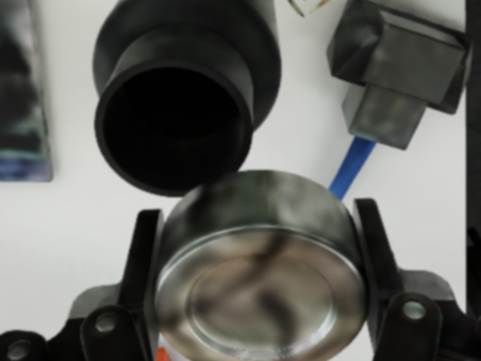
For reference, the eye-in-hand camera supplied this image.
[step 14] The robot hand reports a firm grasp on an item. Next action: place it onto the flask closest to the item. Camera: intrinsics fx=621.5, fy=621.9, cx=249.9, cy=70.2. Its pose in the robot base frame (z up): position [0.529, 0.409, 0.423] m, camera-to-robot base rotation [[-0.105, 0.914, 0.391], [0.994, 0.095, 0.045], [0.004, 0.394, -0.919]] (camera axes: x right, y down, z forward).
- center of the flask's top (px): [173, 131]
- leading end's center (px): [259, 246]
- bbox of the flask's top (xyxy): [94, 58, 252, 197]
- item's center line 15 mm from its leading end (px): [260, 287]
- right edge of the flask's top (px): [253, 137]
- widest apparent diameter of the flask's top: 160 px
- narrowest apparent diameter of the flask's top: 138 px
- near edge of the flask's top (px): [177, 57]
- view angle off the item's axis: 45°
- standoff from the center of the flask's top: 23.8 mm
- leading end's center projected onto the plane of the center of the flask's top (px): [258, 199]
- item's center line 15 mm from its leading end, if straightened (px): [260, 283]

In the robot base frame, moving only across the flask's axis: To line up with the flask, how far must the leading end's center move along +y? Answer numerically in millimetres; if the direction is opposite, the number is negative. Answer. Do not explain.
-28.8

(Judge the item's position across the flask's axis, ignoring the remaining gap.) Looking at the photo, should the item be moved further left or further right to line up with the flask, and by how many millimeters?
Further left, 28.5 mm

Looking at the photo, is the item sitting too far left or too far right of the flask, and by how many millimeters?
Too far right, 28.5 mm

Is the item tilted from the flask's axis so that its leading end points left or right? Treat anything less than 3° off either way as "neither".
neither

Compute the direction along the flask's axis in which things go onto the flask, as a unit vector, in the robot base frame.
[0.00, 0.00, -1.00]

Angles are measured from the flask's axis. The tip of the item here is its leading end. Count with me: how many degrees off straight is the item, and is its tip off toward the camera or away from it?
5 degrees, toward the camera.

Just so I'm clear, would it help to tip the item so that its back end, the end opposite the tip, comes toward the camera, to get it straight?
Yes

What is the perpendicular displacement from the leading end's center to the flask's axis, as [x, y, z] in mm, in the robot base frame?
[-22.1, -28.8, 0.0]

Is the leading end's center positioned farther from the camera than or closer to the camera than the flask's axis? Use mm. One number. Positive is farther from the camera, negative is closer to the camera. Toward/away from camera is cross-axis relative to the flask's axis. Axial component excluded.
22.5

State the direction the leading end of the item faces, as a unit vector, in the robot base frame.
[-0.10, -0.02, -1.00]
